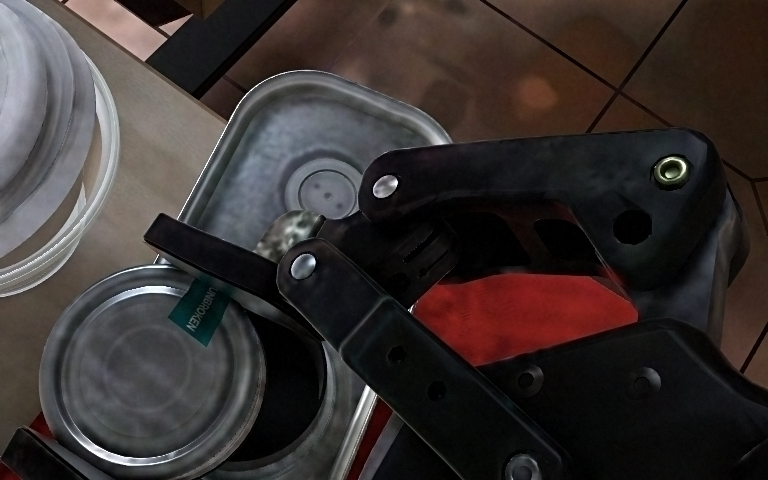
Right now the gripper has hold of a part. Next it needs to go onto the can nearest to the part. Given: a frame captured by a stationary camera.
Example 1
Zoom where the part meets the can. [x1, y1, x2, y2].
[0, 10, 470, 480]
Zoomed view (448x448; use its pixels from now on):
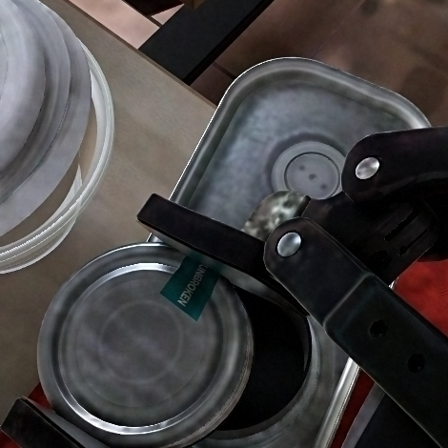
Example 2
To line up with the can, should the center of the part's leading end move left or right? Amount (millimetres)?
Right, 15 mm
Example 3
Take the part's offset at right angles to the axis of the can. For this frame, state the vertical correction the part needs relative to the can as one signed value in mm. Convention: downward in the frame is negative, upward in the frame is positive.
+4 mm
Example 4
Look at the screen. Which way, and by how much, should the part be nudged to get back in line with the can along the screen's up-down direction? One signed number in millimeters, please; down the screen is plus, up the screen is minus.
-4 mm
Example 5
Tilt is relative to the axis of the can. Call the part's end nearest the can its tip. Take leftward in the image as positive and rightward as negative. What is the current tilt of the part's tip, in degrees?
-10°
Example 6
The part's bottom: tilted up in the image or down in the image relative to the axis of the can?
Up
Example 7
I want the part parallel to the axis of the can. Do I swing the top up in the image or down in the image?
Up
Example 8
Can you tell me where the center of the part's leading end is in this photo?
(156, 353)
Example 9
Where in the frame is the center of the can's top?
(227, 345)
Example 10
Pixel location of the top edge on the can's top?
(232, 264)
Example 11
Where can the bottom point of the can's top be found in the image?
(222, 431)
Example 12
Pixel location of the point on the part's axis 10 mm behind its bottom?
(144, 344)
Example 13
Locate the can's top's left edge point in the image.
(140, 342)
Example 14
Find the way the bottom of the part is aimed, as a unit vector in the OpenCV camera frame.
[0.05, 0.33, 0.94]
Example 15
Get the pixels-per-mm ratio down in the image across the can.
4.3
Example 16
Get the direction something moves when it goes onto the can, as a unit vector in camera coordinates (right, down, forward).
[-0.13, 0.38, 0.92]
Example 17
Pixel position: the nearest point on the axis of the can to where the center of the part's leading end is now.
(227, 338)
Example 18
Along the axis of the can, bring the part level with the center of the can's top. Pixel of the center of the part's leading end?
(158, 360)
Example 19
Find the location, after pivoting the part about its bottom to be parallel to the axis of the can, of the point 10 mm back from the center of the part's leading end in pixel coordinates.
(152, 341)
